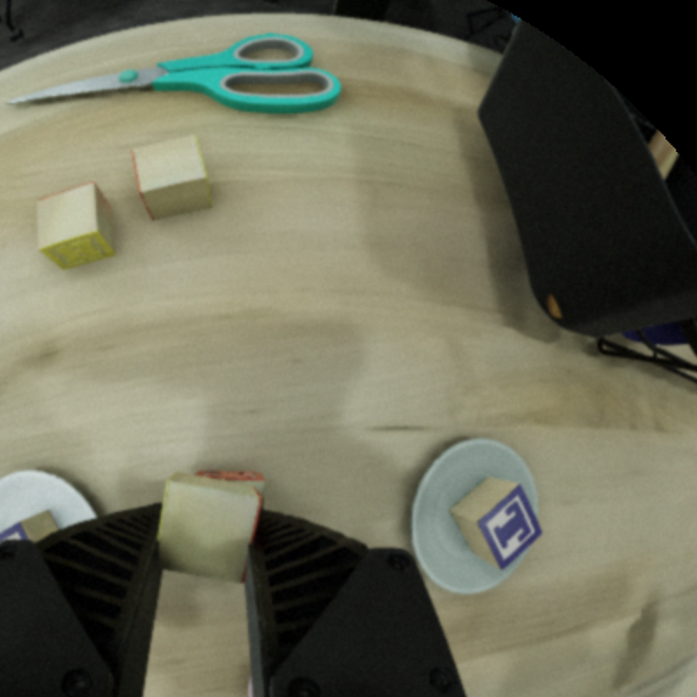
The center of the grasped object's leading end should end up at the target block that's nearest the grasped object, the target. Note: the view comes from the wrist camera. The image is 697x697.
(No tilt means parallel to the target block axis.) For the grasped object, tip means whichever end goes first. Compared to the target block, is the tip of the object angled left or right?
Left.

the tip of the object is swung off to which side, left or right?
left

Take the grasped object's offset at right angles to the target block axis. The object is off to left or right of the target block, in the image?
Left

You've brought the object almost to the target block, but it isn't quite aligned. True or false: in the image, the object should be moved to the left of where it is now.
False

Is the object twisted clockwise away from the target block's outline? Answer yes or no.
Yes

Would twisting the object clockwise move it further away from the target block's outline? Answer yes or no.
Yes

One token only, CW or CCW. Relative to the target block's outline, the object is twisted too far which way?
CW

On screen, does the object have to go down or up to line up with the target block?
Down

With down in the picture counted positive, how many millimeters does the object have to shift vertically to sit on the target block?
1.2 mm

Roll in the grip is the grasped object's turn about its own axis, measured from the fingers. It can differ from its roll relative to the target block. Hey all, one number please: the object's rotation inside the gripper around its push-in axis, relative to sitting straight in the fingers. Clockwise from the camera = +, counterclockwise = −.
9.4°

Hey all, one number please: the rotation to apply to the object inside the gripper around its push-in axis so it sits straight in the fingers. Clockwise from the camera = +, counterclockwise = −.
-9.4°
